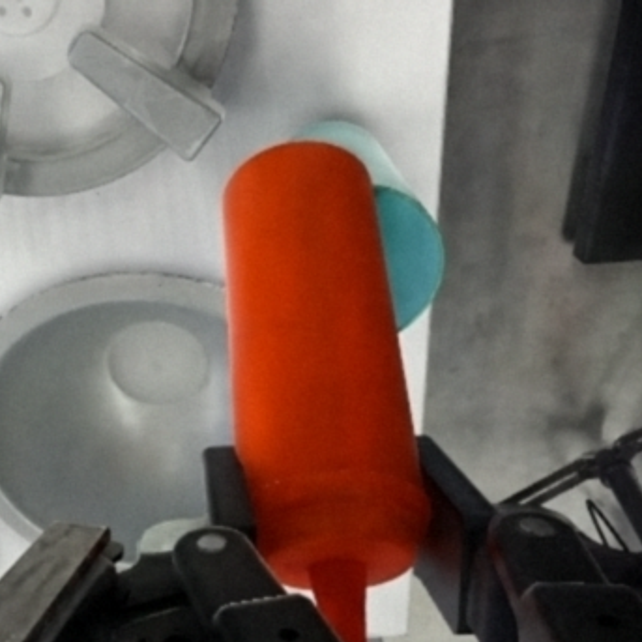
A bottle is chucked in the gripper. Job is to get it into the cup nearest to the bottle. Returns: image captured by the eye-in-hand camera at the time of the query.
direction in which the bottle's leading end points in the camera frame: [0.04, -0.85, 0.53]
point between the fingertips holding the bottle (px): [313, 484]
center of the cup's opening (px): [347, 272]
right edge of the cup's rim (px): [440, 253]
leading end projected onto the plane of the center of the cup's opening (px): [293, 179]
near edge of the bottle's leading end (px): [283, 140]
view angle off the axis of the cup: 28°
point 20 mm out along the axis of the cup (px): [355, 310]
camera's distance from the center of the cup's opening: 23.0 cm
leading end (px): [295, 196]

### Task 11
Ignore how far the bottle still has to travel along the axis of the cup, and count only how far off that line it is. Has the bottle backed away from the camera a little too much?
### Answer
No

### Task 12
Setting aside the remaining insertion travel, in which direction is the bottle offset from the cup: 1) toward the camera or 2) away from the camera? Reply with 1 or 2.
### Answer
1

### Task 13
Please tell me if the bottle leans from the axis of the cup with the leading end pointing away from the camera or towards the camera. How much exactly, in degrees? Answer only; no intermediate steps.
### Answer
towards, 21°

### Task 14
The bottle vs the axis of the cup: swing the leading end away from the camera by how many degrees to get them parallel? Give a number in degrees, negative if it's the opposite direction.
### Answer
21
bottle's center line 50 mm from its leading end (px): [314, 369]
